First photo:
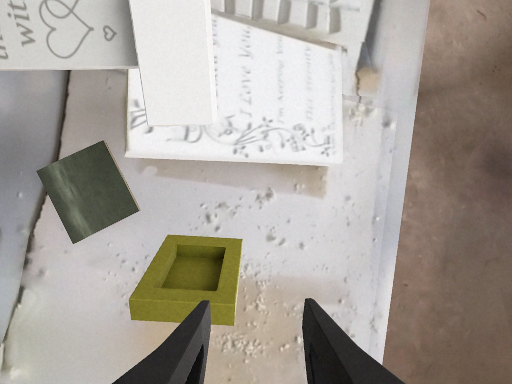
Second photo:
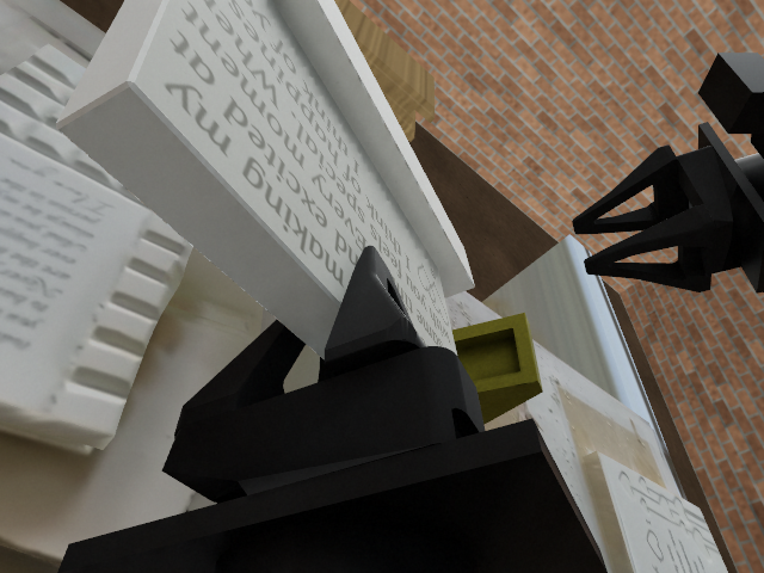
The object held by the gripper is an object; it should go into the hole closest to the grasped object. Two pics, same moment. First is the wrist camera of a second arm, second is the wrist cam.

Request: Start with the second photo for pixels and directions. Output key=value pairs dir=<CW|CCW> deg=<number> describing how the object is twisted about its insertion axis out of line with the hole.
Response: dir=CCW deg=6

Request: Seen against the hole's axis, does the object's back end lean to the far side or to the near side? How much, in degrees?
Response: Near side, 4 deg

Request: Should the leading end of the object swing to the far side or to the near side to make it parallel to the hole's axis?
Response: Near side

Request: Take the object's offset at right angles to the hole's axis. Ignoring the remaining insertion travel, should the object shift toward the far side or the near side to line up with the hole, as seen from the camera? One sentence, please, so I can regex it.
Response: It should shift toward the far side.
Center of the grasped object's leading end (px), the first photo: [186, 120]
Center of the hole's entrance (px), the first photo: [193, 265]
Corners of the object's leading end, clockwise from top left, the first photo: [147, 126], [165, 116], [217, 115], [214, 124]
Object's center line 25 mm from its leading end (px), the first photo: [182, 75]
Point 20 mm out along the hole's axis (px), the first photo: [193, 241]
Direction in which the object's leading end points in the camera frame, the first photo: [0.02, 0.93, 0.36]
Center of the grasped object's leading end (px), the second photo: [436, 279]
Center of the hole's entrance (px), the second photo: [484, 355]
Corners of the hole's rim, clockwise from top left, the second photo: [451, 342], [513, 327], [520, 371], [454, 384]
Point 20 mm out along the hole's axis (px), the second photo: [476, 342]
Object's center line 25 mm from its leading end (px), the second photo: [422, 257]
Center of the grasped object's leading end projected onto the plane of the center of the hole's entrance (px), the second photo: [481, 359]
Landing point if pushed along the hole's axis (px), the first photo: [190, 263]

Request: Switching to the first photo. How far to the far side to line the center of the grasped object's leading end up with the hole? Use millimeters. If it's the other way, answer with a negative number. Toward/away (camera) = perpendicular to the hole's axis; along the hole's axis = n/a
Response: -3

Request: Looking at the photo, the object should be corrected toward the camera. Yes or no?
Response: Yes
